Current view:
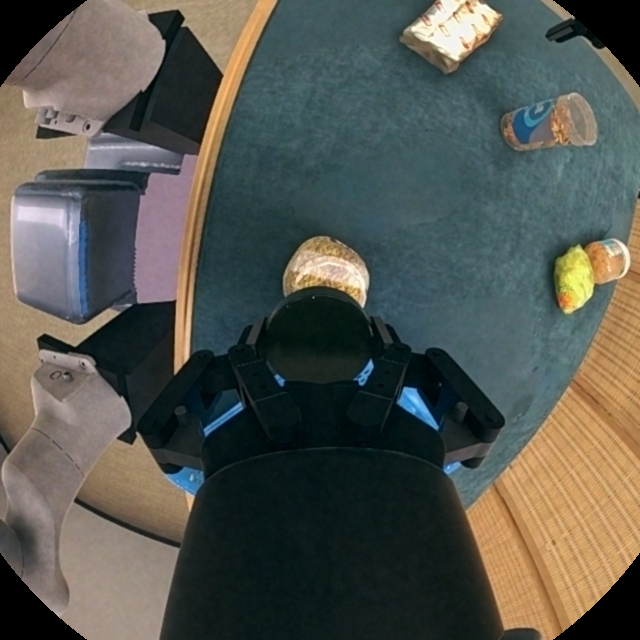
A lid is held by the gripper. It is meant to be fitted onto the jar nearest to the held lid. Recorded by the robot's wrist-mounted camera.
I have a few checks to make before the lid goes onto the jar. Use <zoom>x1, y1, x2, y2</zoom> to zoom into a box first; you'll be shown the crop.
<zoom>200, 150, 410, 360</zoom>
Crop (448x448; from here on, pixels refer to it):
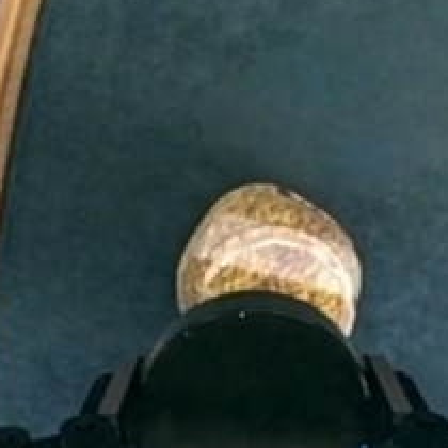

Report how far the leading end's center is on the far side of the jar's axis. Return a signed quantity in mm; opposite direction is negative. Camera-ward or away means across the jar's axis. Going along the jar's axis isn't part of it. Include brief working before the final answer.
Leading end at [253, 392], jar at [275, 317]
Gap along the axis ≈ 43.9 mm
Pushed straight on, it lands at [249, 338]
Its miss has a component of 17.6 px away from the camera
Scale that way ≈ 2.59 px/mm
Offset = 17.6 / 2.59 = 6.8 mm
Answer: 6.8

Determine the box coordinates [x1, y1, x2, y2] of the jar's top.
[197, 240, 353, 388]

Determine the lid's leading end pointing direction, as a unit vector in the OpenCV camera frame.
[-0.02, -0.41, 0.91]

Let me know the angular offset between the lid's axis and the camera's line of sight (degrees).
27 degrees
